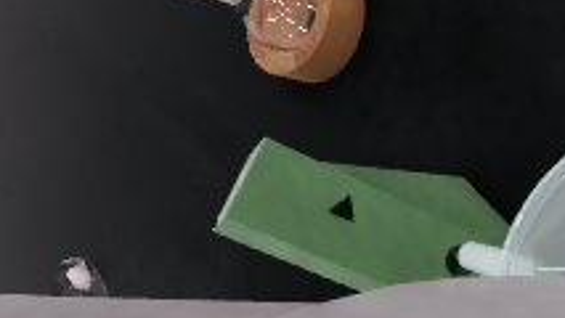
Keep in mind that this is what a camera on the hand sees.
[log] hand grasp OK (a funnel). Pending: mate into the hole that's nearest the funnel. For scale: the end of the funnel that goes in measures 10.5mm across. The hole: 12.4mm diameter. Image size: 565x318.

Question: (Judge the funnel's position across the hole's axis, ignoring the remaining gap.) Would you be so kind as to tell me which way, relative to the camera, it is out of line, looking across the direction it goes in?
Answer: Away from the camera

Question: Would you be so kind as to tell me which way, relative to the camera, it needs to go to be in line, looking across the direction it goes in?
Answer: Toward the camera

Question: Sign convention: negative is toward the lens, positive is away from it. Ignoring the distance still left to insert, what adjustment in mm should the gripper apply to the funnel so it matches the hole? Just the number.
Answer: -3

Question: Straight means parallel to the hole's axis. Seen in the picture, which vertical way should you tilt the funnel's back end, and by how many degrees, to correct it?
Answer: Up, 13.7°

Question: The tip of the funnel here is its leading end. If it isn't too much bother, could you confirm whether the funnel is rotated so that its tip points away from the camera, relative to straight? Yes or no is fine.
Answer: Yes

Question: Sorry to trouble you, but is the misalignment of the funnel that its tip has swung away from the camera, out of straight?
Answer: Yes
